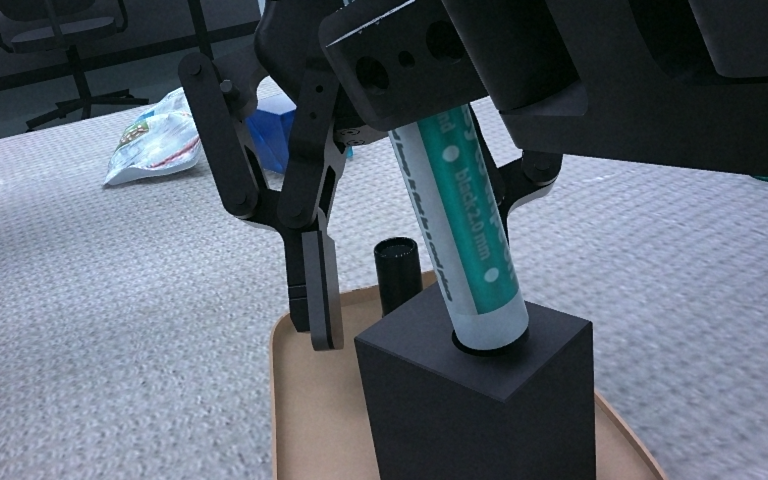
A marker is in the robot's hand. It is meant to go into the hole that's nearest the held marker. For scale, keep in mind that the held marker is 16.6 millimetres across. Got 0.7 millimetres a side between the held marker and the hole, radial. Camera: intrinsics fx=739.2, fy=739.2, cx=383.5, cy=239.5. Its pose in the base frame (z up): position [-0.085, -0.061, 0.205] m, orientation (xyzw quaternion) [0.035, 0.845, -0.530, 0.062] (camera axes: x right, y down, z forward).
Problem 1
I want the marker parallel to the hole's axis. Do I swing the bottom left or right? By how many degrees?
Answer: left, 10°
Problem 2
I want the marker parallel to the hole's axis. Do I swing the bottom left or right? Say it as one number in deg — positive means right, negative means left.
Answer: -10
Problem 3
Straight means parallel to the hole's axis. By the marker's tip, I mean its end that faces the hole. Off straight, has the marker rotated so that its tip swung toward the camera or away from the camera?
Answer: Away from the camera
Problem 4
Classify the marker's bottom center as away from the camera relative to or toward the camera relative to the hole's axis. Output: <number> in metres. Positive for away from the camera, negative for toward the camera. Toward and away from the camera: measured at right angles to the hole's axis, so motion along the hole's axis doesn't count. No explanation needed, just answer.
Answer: -0.004
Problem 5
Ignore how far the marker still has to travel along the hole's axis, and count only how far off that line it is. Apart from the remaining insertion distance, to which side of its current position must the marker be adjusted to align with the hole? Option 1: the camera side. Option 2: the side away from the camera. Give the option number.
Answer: 2
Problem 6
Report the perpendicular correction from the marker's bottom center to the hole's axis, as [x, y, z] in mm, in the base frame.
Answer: [0.4, -4.5, 0.0]
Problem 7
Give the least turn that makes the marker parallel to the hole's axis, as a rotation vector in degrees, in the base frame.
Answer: [3, -10, 0]
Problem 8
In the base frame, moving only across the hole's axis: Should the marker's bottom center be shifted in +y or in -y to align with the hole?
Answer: -y
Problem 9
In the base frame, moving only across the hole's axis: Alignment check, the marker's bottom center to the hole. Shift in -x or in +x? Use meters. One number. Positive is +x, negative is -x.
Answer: 0.000
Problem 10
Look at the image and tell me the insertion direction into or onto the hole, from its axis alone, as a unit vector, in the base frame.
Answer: [0.00, 0.00, -1.00]
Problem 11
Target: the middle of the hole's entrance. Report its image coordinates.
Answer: [490, 334]
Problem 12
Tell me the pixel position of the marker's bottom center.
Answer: [492, 326]
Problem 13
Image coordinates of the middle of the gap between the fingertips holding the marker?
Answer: [415, 38]
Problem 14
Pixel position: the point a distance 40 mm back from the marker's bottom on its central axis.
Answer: [444, 171]
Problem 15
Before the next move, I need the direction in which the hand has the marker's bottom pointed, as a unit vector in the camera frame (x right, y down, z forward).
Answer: [0.31, 0.83, 0.46]
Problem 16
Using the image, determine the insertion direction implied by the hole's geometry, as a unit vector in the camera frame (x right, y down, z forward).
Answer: [0.14, 0.89, 0.43]
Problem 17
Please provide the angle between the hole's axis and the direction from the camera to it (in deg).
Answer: 56°
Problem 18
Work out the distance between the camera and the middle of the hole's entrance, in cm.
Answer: 17.6 cm
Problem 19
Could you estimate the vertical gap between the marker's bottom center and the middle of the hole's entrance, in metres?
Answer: 0.005 m
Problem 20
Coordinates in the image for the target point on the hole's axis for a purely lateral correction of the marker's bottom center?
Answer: [488, 316]
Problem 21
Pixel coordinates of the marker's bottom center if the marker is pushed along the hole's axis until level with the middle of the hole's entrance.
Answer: [494, 344]
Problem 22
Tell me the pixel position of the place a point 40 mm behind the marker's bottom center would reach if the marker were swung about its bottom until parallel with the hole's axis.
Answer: [477, 160]
